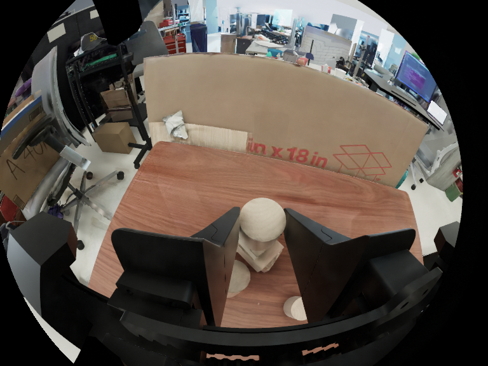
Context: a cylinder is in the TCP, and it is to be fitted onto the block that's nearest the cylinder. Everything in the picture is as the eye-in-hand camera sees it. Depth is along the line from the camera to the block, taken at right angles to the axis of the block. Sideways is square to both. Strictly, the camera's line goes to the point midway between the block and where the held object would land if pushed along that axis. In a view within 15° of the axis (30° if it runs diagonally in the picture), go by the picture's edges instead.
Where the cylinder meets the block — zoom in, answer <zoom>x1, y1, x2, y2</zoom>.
<zoom>200, 190, 300, 290</zoom>
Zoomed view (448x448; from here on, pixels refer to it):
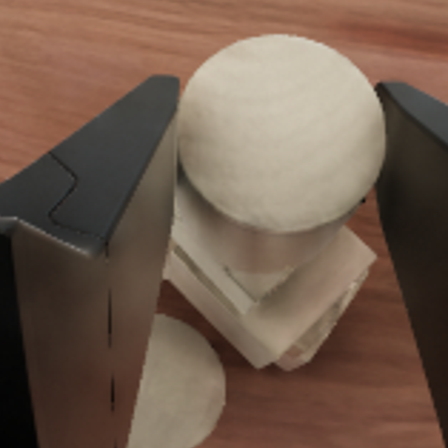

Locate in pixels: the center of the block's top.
(258, 192)

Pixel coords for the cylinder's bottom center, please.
(261, 192)

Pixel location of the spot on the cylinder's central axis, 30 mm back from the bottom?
(284, 127)

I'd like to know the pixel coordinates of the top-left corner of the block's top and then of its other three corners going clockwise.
(143, 183), (259, 90), (369, 198), (255, 304)

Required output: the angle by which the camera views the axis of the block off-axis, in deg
20°

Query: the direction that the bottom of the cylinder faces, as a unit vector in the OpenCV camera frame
[-0.03, 0.55, 0.83]

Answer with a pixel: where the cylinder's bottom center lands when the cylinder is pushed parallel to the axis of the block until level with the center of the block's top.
(254, 205)

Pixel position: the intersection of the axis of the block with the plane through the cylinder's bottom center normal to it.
(265, 178)

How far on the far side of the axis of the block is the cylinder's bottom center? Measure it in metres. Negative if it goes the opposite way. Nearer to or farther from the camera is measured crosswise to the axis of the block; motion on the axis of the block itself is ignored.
-0.003

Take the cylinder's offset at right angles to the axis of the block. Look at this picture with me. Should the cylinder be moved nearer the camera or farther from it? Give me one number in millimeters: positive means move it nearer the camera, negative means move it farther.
-3 mm

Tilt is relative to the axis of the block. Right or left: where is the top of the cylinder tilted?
left

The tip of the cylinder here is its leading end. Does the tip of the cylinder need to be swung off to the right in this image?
No.

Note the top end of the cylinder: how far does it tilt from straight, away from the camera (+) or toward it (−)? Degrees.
-2°

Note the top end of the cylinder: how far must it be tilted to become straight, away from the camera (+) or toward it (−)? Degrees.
2°
